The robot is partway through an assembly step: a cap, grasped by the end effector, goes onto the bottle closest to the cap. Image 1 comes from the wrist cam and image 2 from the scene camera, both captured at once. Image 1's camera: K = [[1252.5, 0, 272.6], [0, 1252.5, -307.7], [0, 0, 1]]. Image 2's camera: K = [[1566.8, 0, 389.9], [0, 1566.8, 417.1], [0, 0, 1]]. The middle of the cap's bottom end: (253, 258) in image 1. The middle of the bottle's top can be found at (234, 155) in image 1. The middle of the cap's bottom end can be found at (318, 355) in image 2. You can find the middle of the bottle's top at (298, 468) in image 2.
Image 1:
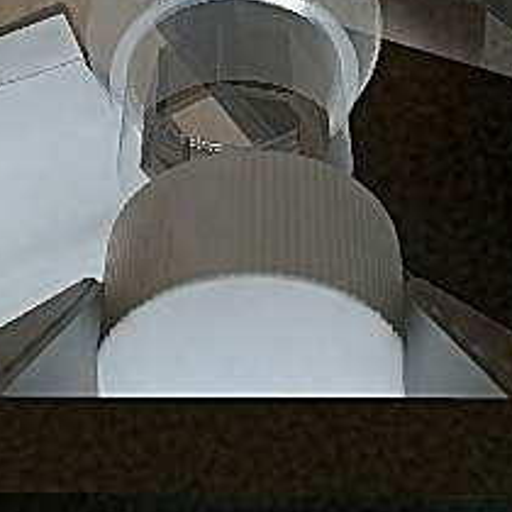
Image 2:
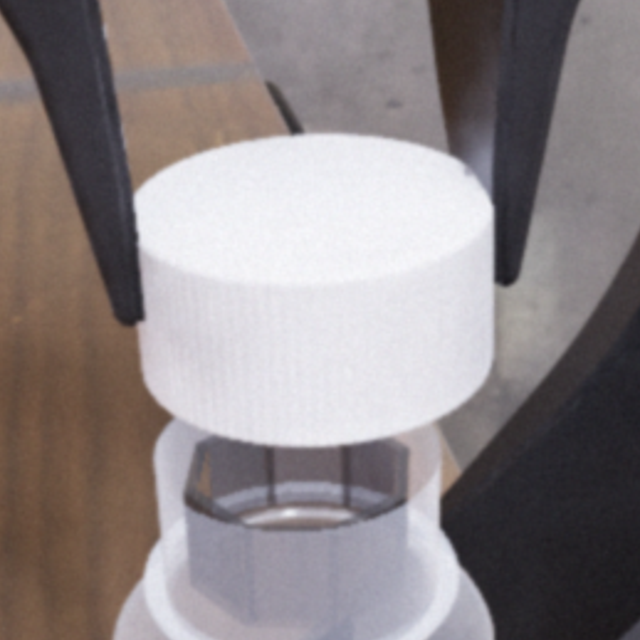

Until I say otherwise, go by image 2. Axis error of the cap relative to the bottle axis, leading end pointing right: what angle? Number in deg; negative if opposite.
1
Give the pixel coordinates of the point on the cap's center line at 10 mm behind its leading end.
(313, 269)
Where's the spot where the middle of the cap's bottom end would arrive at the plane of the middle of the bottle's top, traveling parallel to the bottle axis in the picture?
(321, 475)
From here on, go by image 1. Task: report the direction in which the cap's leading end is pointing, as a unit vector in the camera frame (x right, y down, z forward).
[-0.01, -0.43, 0.90]
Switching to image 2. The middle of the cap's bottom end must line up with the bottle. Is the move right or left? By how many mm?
2.6 mm left
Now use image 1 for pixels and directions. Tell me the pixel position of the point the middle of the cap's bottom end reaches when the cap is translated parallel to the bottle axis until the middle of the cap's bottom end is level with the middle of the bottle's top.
(251, 165)
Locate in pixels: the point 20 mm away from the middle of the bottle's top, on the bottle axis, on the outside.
(234, 279)
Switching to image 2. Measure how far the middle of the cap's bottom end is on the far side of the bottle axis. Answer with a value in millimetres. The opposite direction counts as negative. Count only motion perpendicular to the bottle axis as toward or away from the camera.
-1.6
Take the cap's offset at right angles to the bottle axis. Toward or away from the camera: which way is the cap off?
Toward the camera
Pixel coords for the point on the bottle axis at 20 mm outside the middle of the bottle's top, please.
(291, 308)
